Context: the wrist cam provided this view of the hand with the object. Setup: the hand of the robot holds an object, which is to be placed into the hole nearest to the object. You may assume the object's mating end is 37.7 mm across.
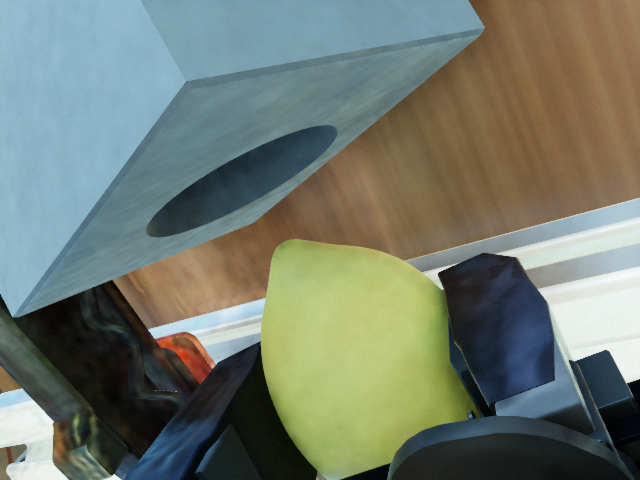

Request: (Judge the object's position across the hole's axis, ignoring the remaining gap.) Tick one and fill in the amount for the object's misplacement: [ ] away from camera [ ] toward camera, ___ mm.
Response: Away from camera, 4.1 mm
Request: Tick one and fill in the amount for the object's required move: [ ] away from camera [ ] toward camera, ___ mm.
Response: Toward camera, 4.1 mm
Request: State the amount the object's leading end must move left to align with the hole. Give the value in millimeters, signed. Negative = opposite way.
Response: +0.4
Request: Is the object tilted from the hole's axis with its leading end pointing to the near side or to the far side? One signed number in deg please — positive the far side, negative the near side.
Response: -9
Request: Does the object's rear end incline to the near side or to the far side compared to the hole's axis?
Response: Far side
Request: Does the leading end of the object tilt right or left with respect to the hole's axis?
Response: Left
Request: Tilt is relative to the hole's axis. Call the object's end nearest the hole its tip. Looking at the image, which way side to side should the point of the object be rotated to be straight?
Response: Right
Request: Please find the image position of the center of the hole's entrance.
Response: (244, 183)
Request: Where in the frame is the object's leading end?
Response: (281, 243)
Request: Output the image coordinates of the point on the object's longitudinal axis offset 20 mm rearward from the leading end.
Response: (342, 327)
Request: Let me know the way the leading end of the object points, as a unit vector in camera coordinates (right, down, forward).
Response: [-0.59, -0.80, -0.09]
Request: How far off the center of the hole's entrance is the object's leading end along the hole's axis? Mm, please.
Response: 12.4 mm
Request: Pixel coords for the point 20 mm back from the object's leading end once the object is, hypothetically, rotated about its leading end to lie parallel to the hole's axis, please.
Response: (333, 336)
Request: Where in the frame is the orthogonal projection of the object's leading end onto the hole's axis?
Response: (277, 242)
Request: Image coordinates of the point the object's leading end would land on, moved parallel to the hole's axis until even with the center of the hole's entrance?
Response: (249, 186)
